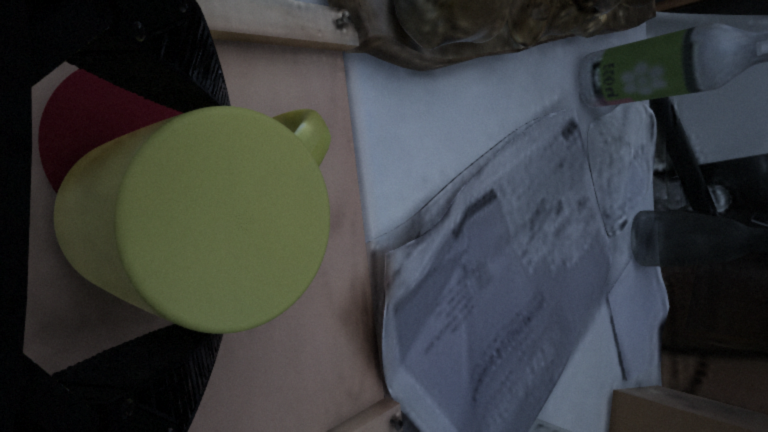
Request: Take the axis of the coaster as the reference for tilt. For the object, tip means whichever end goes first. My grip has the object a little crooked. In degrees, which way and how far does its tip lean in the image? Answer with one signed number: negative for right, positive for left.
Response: 3°
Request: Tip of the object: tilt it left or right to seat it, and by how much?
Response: Right by 3°
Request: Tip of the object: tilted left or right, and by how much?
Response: Left by 3°
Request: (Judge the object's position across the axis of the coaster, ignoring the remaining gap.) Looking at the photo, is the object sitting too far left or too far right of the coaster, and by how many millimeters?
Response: Too far left, 2.7 mm
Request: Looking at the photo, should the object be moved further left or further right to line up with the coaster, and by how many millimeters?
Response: Further right, 2.7 mm
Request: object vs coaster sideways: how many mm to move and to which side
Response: 2.7 mm, right
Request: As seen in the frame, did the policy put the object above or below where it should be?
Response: Below
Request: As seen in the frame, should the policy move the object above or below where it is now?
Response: Above
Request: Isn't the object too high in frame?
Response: No
